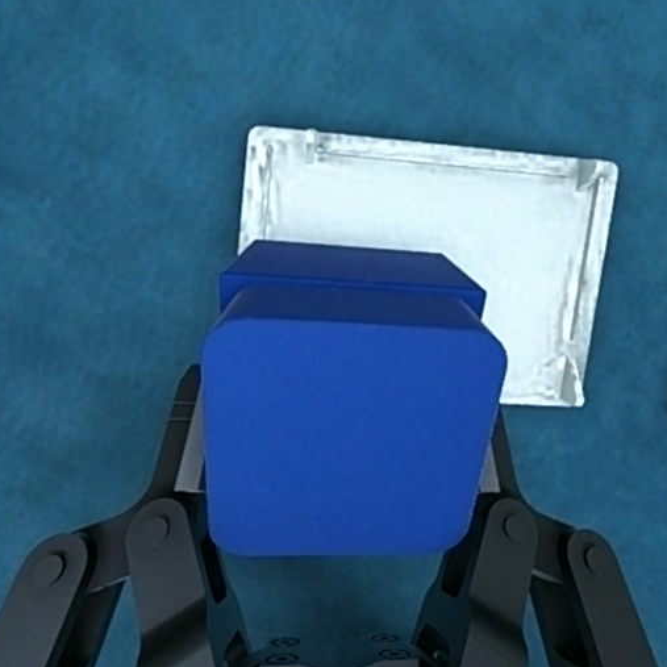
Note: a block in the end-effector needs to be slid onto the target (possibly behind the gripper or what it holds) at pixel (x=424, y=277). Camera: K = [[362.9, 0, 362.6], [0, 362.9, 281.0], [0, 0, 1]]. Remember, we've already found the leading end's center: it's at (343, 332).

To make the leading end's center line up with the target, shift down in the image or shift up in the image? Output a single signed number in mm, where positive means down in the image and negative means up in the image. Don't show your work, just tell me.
-18.5

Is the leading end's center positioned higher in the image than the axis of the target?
No

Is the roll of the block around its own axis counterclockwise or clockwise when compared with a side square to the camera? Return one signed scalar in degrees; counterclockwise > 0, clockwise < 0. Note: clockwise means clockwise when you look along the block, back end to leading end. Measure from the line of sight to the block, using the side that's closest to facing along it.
-7.6

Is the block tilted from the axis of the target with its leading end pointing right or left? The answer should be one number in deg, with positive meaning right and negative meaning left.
0.0

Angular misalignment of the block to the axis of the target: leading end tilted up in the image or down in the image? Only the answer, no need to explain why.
Up

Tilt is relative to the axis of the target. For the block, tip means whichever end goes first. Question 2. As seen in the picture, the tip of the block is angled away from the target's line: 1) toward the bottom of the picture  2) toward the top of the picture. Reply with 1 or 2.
2

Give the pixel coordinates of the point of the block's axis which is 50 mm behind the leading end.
(349, 430)

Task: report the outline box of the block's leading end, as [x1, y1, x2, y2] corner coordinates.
[252, 238, 444, 409]

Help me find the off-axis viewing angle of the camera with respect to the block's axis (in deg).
26.2°

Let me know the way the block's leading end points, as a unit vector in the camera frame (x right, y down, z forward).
[-0.08, -0.31, 0.95]

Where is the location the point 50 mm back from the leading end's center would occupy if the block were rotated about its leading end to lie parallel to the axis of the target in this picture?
(349, 392)

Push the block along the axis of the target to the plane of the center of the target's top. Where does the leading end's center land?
(343, 324)
